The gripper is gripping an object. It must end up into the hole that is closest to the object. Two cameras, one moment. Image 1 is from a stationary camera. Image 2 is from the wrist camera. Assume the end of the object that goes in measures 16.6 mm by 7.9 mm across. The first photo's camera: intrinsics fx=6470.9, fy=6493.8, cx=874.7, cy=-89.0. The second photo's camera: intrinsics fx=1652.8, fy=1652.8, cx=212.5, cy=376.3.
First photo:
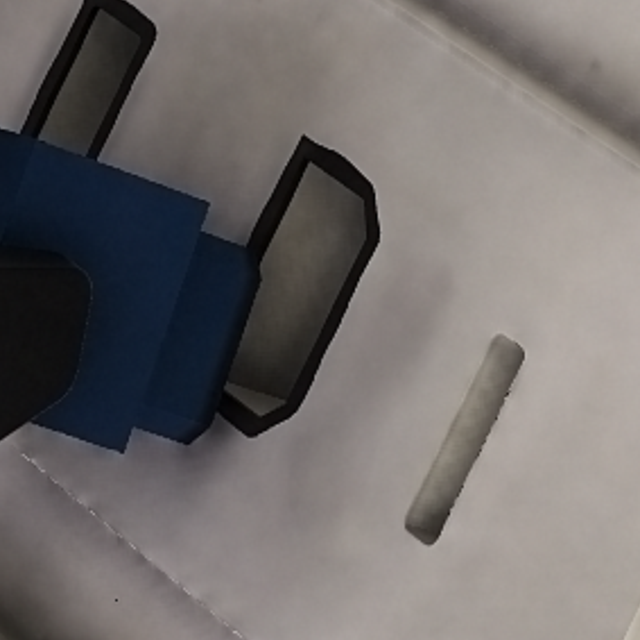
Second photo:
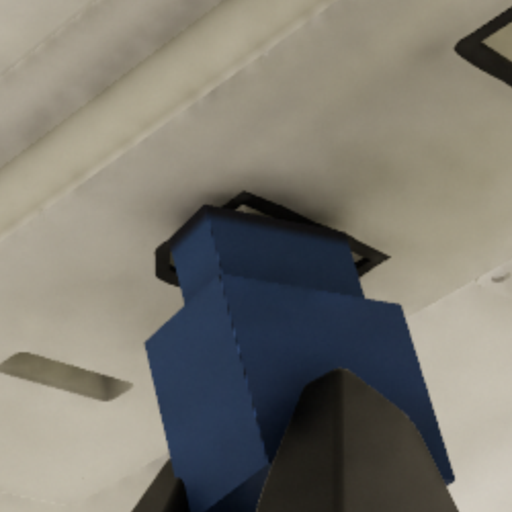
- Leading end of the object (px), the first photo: (208, 343)
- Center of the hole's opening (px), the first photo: (288, 292)
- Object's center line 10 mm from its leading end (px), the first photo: (113, 310)
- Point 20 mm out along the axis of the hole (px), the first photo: (99, 228)
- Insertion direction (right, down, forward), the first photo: [0.69, 0.29, 0.67]
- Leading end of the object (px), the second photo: (252, 241)
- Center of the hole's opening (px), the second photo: (264, 262)
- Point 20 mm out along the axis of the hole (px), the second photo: (308, 446)
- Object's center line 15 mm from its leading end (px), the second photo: (290, 383)
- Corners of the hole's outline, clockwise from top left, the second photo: (151, 264), (243, 203), (372, 260), (282, 313)
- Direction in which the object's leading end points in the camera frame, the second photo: [-0.22, -0.87, 0.44]
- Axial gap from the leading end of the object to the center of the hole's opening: 0.0020 m
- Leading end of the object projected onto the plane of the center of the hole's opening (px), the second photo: (248, 223)
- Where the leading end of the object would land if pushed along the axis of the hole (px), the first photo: (227, 349)
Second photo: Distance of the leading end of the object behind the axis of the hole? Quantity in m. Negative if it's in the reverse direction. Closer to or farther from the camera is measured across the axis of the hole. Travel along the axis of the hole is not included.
-0.0079
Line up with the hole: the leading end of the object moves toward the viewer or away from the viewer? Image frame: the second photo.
Away
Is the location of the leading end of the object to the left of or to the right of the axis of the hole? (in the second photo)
Left
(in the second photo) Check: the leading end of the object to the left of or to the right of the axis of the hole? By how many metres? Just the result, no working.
Left, 0.0006 m
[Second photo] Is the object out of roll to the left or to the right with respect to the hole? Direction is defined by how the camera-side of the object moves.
Left
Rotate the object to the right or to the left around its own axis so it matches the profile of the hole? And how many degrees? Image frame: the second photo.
Right, 12°
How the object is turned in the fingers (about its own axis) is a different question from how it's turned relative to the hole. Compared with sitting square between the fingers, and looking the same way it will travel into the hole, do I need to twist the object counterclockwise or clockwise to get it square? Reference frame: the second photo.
clockwise
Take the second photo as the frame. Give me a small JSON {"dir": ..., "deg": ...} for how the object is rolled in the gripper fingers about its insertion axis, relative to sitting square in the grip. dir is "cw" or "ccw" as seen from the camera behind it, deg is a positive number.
{"dir": "ccw", "deg": 13}
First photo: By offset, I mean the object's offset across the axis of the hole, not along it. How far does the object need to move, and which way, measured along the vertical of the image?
6.0 mm toward the top
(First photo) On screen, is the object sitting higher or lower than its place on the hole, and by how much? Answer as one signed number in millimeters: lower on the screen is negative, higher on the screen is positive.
-6.0 mm
